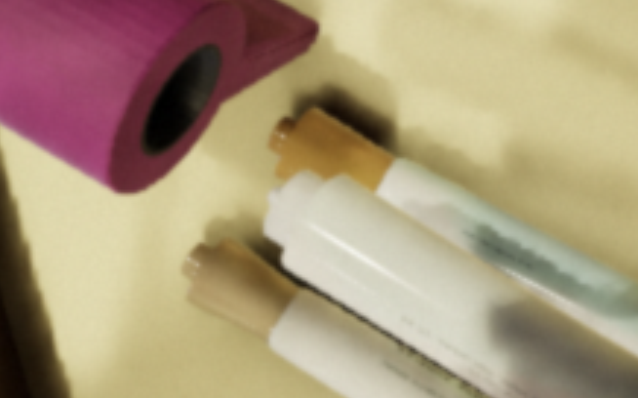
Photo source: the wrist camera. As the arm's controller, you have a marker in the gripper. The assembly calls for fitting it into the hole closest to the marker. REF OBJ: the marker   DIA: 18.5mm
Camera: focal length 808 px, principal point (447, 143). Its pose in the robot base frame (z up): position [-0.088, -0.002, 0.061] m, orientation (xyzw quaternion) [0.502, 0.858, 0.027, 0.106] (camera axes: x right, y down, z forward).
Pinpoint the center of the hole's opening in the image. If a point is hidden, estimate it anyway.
(183, 100)
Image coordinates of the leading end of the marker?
(270, 192)
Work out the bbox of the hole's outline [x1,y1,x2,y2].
[145, 49, 218, 151]
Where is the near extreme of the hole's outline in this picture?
(164, 87)
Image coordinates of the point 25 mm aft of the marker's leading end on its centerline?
(391, 268)
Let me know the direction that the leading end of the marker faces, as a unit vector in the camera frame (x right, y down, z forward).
[-0.85, -0.49, 0.22]
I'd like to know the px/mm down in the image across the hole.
6.0
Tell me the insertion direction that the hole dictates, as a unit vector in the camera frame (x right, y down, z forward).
[-0.87, -0.49, 0.06]
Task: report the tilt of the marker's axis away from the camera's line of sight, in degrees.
68.4
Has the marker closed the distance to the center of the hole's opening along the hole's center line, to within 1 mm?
no
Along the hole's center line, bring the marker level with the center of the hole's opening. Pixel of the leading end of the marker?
(172, 134)
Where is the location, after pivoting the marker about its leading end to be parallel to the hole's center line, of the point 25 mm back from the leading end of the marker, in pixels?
(396, 265)
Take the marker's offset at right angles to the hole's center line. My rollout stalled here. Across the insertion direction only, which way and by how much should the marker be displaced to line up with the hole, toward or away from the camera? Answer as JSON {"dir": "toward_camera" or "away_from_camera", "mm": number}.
{"dir": "toward_camera", "mm": 4.4}
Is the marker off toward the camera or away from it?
away
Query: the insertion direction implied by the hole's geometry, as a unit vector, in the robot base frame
[0.00, -1.00, 0.00]
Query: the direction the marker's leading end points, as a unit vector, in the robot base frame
[0.03, -0.99, -0.16]
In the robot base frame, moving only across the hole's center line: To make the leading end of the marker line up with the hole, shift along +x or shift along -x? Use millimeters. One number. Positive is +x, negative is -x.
-7.1
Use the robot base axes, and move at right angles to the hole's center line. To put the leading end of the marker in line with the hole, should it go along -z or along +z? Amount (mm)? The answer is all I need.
2.1 mm +z
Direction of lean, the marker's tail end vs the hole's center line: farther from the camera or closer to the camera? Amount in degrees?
9.3 degrees closer
